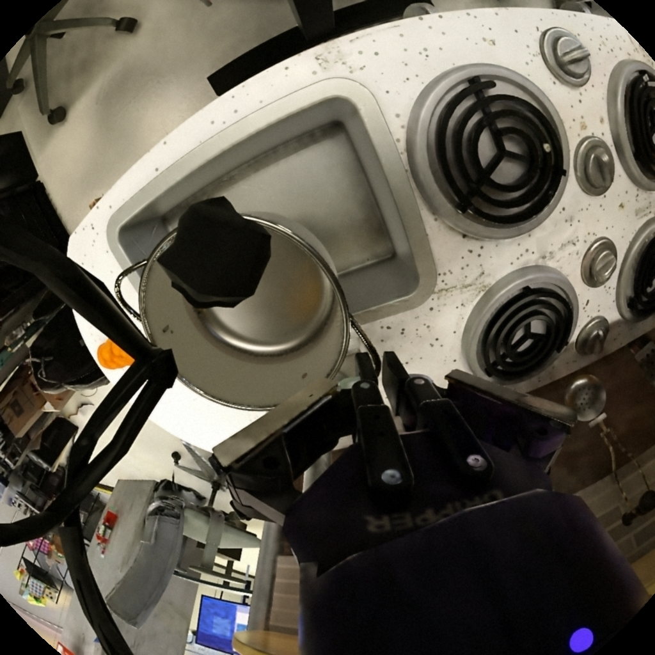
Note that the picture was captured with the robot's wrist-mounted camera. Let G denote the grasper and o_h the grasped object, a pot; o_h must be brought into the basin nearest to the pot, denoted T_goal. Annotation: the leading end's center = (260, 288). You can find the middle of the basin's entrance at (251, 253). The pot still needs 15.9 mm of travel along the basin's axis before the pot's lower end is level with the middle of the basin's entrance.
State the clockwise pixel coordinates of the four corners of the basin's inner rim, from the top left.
(111, 233), (349, 89), (424, 291), (201, 365)

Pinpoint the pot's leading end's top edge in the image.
(254, 218)

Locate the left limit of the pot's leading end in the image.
(197, 289)

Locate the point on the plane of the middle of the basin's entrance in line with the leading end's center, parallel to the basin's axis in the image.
(265, 279)

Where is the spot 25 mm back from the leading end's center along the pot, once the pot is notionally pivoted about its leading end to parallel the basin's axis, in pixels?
(250, 305)

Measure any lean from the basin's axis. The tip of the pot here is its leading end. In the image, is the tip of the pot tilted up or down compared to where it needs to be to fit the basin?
down

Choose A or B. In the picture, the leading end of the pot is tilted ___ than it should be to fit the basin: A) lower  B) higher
A

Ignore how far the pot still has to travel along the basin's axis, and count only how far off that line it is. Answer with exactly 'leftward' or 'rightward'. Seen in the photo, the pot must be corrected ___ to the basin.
leftward

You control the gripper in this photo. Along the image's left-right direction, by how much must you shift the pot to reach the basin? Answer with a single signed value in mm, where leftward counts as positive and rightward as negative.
+8.8 mm

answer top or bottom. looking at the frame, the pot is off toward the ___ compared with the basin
bottom
